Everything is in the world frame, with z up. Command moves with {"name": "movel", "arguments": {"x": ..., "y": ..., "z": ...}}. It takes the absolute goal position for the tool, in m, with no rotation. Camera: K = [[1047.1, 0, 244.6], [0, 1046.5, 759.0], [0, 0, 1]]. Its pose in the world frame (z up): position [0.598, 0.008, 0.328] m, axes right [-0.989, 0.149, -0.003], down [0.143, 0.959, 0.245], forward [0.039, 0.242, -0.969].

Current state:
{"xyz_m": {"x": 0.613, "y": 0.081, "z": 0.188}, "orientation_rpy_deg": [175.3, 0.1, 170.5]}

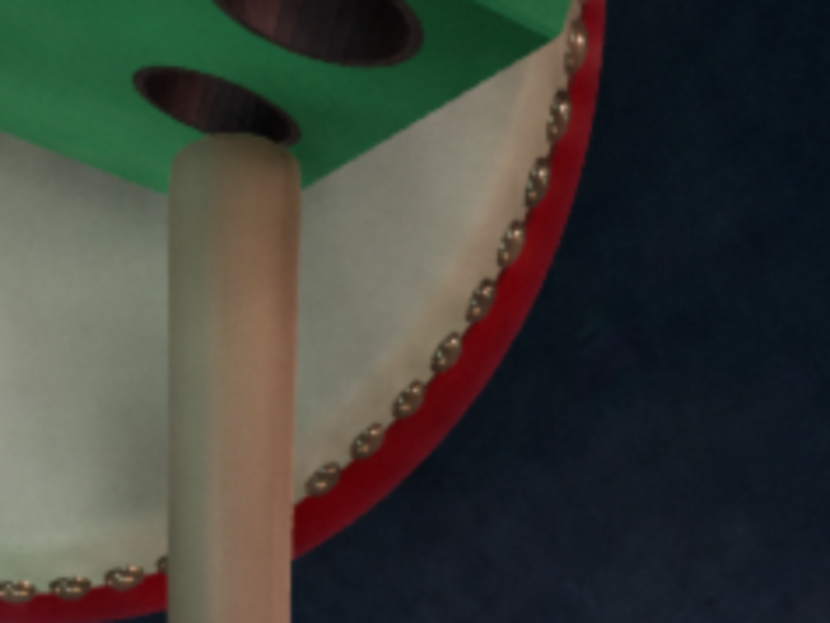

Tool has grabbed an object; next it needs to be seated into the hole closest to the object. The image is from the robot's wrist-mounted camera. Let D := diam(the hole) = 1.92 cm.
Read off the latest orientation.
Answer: [175.3, 0.1, 170.5]

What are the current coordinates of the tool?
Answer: {"x": 0.613, "y": 0.081, "z": 0.188}
